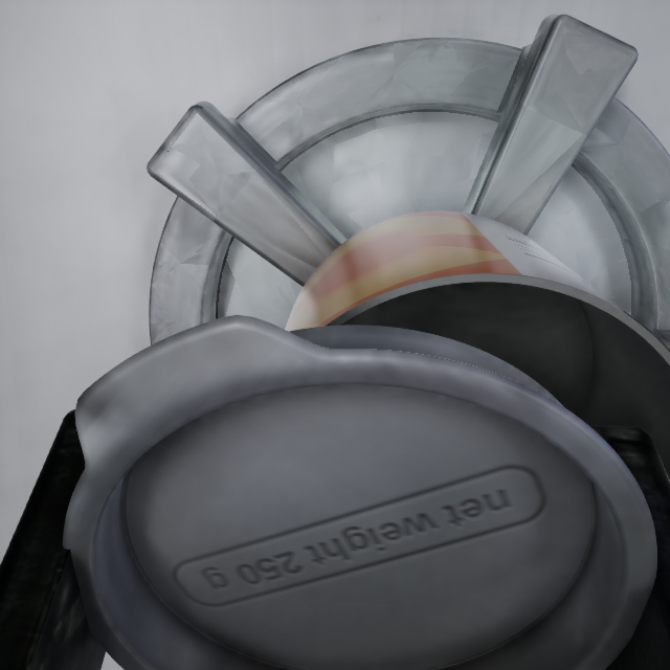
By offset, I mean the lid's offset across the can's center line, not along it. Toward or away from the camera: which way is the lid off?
Toward the camera
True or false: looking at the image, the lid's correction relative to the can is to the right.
True
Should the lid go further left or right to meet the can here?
right
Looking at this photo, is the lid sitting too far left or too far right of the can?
It's sitting too far left.
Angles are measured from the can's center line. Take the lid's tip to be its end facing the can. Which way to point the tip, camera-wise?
Away from the camera.
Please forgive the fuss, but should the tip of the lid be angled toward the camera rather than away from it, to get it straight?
No
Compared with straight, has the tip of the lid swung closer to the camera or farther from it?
closer
